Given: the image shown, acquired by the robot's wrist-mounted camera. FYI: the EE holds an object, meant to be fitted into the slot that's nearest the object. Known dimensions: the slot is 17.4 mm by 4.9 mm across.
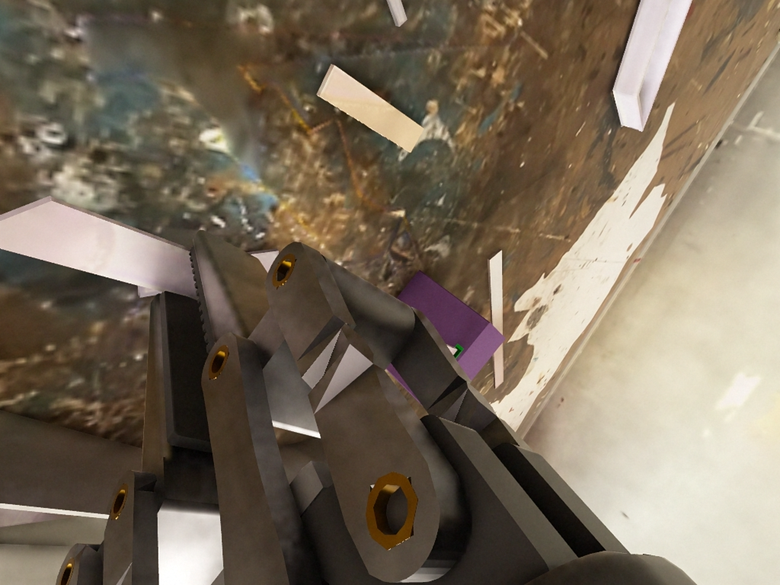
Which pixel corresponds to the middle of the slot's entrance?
(450, 358)
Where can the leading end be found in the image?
(449, 357)
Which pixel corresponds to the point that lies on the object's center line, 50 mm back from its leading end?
(414, 346)
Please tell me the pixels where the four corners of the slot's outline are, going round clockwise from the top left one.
(456, 346), (461, 350), (445, 370), (440, 365)
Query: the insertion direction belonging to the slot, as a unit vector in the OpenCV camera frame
[0.46, 0.34, 0.82]
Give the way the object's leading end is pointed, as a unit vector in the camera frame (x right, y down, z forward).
[0.52, 0.25, 0.82]
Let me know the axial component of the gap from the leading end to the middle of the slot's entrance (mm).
2.1 mm
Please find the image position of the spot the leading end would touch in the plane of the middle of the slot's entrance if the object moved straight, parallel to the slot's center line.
(450, 357)
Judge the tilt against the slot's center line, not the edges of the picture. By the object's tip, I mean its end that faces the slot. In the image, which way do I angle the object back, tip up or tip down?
Tip down
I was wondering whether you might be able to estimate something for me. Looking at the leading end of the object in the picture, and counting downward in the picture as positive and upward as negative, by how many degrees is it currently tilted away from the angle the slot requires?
-4.9°
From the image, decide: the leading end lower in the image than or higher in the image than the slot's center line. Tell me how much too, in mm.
Higher, 0.3 mm
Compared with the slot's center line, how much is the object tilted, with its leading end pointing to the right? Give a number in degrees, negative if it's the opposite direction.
3.7
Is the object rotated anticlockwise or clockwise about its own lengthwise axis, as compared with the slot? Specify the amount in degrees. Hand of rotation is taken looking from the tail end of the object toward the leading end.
Clockwise, 1.2°
